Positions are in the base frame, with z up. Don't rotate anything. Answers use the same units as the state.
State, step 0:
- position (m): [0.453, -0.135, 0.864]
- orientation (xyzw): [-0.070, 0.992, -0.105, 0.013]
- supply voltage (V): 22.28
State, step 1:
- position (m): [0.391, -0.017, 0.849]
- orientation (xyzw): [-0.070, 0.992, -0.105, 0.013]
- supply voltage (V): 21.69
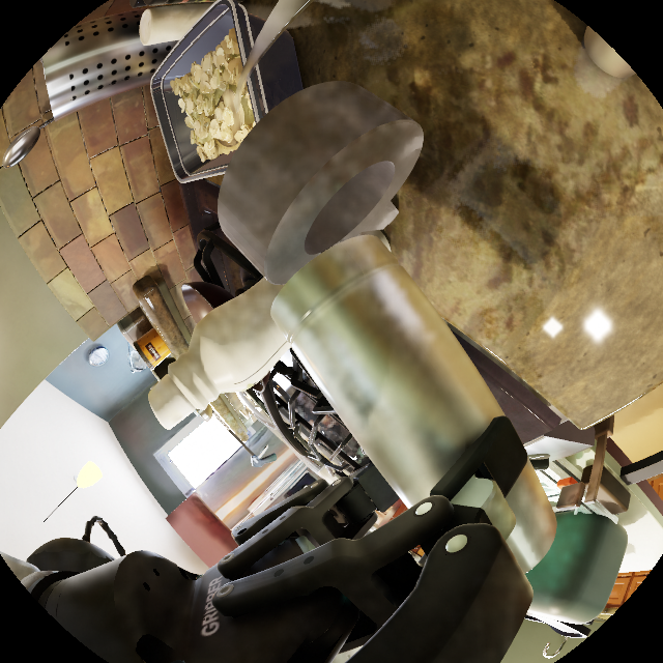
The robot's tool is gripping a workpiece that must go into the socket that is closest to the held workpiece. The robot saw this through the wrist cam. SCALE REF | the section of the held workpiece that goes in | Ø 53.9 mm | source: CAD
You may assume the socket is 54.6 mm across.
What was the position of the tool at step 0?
[0.453, -0.135, 0.864]
